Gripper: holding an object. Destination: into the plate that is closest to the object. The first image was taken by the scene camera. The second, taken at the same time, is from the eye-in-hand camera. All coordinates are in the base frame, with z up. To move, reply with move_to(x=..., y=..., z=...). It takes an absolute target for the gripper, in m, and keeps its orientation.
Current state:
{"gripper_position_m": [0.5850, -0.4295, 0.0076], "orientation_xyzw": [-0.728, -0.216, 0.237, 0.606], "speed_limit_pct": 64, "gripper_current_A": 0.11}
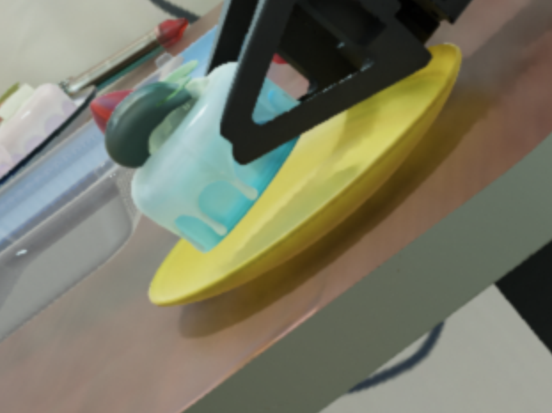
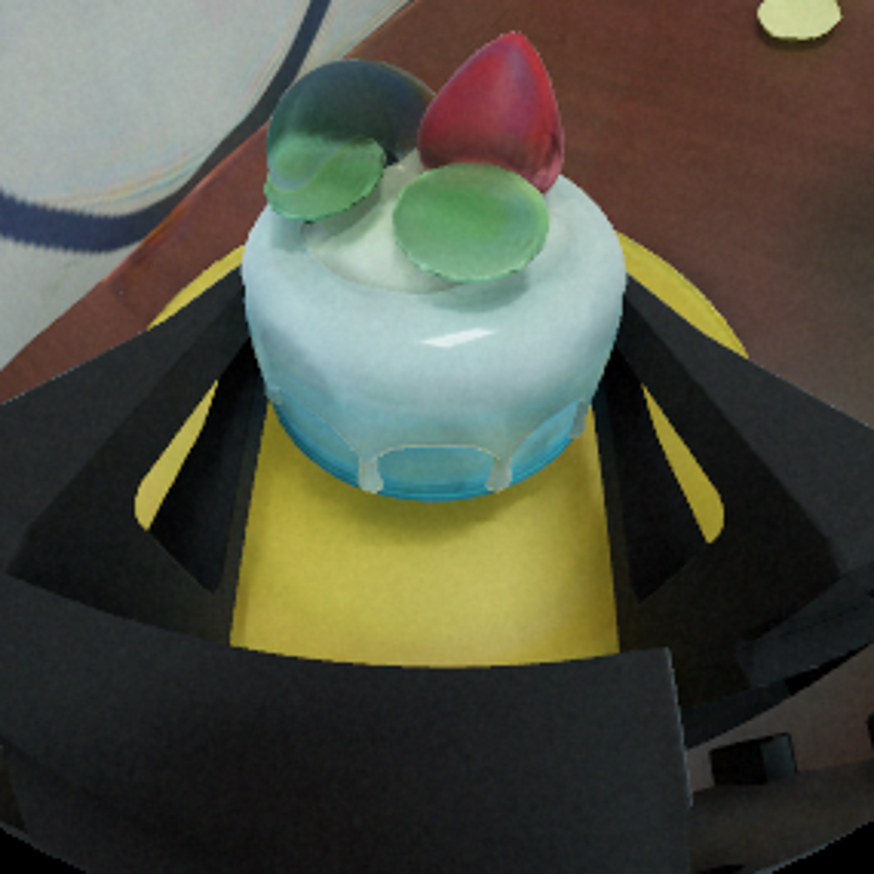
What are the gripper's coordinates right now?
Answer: [0.5850, -0.4295, 0.0076]
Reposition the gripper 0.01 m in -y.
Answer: move_to(x=0.5850, y=-0.4395, z=0.0076)
